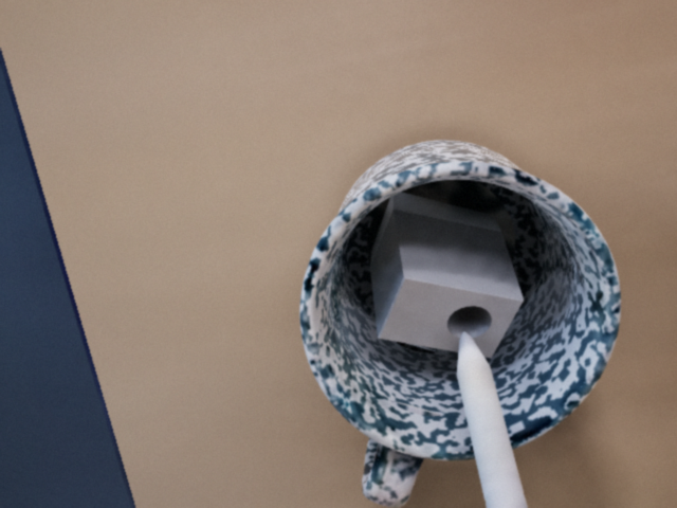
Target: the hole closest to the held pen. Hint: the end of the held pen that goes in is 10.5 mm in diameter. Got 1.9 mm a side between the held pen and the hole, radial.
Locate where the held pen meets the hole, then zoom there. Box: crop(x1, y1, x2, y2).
crop(380, 270, 560, 450)
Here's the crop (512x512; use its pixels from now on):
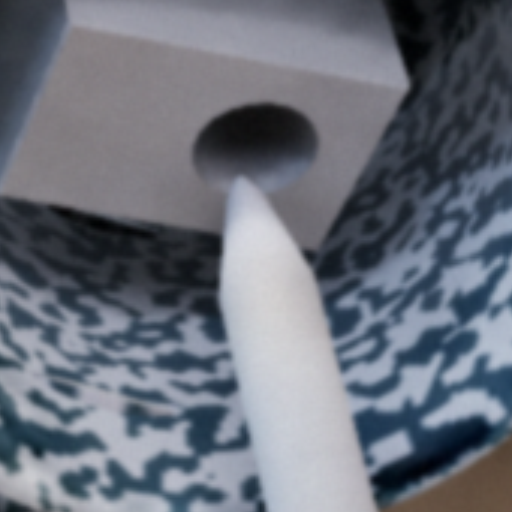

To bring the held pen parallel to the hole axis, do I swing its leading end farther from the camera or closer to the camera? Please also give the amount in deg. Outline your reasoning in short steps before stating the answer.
If it were straight, the held pen would be seen about 46° from end-on
It's seen about 50° from end-on
Its rear end leans 50 - 46 = 4° farther from the camera, so its leading end points closer to the camera
So: Farther, 4 degrees

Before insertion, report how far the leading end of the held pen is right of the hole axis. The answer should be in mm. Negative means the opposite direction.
-2.3

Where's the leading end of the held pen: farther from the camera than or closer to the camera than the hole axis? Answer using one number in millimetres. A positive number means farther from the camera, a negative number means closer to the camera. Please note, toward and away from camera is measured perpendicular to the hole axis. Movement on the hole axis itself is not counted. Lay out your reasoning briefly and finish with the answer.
Leading end at (240, 179), hole at (255, 150)
Gap along the axis ≈ 1.1 mm
Pushed straight in, it lands at (239, 172)
Its miss has a component of 18.5 px farther from the camera
Scale that way ≈ 6.29 px/mm
Offset = 18.5 / 6.29 = 2.9 mm
So: 2.9

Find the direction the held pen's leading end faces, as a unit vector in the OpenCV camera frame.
[-0.07, -0.68, 0.73]

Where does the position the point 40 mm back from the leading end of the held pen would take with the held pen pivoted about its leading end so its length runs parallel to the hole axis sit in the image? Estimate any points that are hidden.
(304, 461)

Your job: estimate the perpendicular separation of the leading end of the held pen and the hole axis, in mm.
3.8 mm
